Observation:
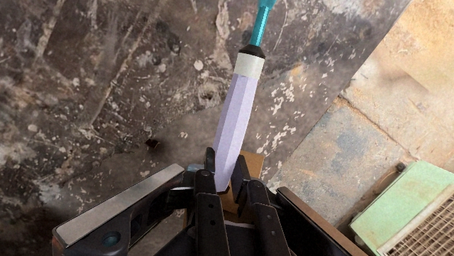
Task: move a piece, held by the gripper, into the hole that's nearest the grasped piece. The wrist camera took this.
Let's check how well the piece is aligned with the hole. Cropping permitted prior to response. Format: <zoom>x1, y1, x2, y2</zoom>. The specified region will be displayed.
<zoom>130, 80, 280, 230</zoom>
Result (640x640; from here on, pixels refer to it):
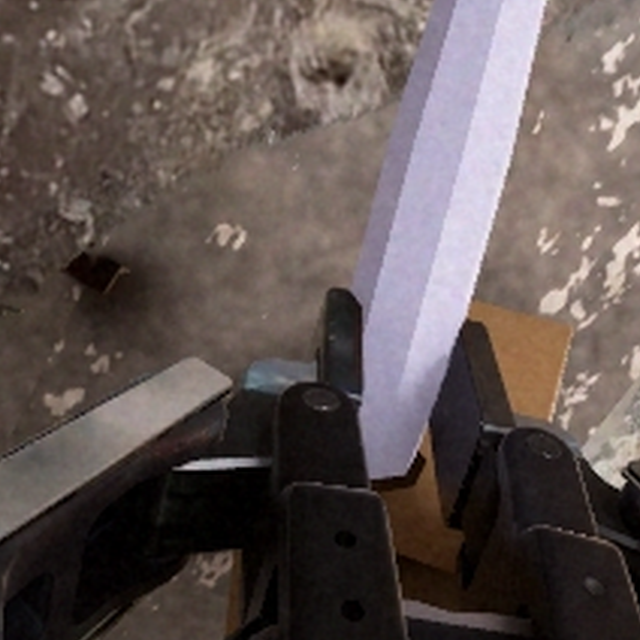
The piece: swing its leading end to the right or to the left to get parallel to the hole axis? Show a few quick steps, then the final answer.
Leading end at [369, 448]
50 mm back along its center line: [429, 228]
If it were straight, that would be at [406, 223]
The difference has a component of 23.4 px to the right
At about 5.23 px/mm, that's 23.4 / 5.23 = 4.5 mm
Its back end leans asin(4.5 / 50) = 5° that way, so its leading end points to the left
Final answer: right
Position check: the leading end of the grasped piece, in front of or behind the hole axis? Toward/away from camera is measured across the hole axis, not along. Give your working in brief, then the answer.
Leading end at [369, 448], hole at [370, 456]
Gap along the axis ≈ 4.5 mm
Pushed straight in, it lands at [366, 466]
Its miss has a component of 10.3 px toward the viewer
Scale that way ≈ 2.83 px/mm
Offset = 10.3 / 2.83 = 3.6 mm
Final answer: in front
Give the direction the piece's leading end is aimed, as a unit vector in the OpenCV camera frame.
[-0.24, 0.92, 0.29]
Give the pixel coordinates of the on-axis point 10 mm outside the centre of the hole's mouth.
[377, 416]
